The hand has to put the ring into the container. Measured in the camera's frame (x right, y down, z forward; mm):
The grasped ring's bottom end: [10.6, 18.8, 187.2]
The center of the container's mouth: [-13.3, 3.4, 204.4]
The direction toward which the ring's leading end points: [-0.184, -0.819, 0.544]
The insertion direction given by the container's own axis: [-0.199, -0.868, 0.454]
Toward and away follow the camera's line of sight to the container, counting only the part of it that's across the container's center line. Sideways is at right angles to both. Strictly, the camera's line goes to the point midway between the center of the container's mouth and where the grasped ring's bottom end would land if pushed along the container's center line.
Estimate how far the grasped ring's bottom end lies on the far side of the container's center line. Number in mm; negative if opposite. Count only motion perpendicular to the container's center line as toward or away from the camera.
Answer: -6.5

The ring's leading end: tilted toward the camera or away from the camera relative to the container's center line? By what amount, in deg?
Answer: Away, 6°

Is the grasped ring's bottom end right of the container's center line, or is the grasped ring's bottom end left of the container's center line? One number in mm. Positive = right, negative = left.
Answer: +19.7
